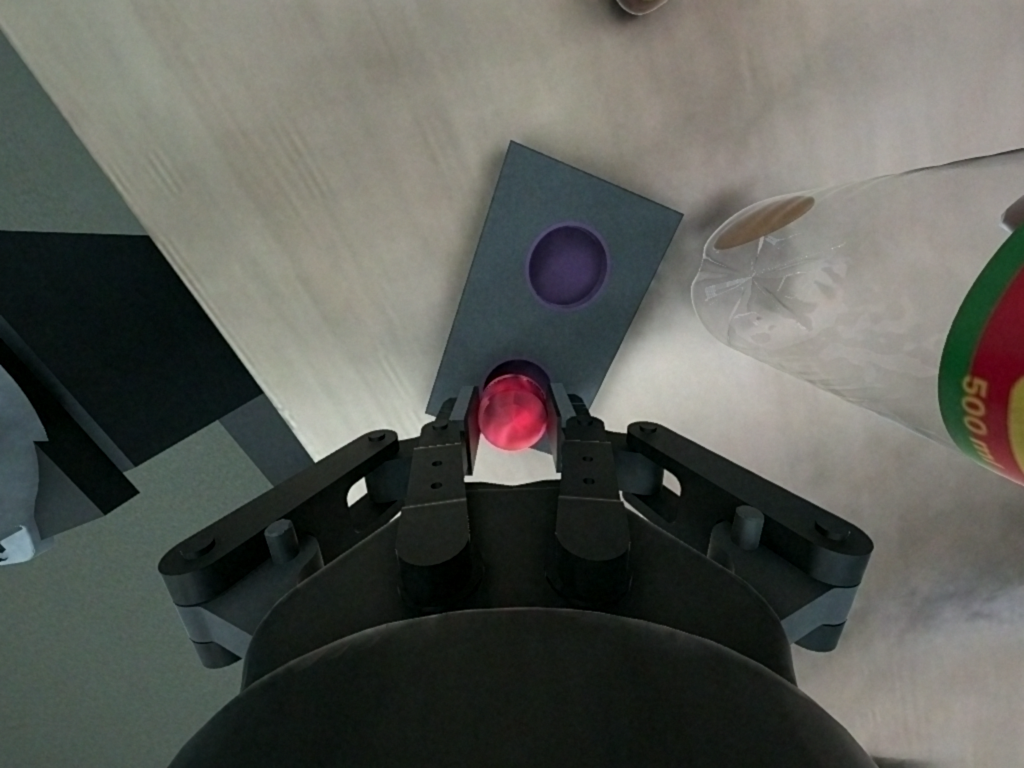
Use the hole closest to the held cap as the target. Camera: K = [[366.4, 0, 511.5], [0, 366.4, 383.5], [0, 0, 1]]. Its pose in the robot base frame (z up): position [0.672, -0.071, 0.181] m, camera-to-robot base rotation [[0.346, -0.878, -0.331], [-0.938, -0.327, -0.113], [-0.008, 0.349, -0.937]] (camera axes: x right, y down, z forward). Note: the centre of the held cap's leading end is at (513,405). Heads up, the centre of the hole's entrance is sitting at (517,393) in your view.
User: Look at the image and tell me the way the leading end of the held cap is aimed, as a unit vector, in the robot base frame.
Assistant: [0.00, 0.00, -1.00]
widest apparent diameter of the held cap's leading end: 66 px
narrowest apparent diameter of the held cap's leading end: 60 px
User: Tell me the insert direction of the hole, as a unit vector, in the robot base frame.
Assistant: [0.00, 0.00, -1.00]
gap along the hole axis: 7.9 mm
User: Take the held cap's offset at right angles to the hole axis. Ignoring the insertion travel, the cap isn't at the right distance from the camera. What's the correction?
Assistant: Bring it closer to the camera.
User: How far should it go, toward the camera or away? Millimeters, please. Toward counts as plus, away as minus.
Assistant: +3.0 mm
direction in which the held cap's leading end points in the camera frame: [0.01, -0.35, 0.94]
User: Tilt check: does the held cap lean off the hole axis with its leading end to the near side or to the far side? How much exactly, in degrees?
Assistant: 0°
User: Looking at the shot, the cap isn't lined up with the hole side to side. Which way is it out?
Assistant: Left
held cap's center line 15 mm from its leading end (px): (513,419)
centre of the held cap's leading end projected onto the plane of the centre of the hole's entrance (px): (513,398)
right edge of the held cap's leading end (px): (546,405)
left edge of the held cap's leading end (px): (479,405)
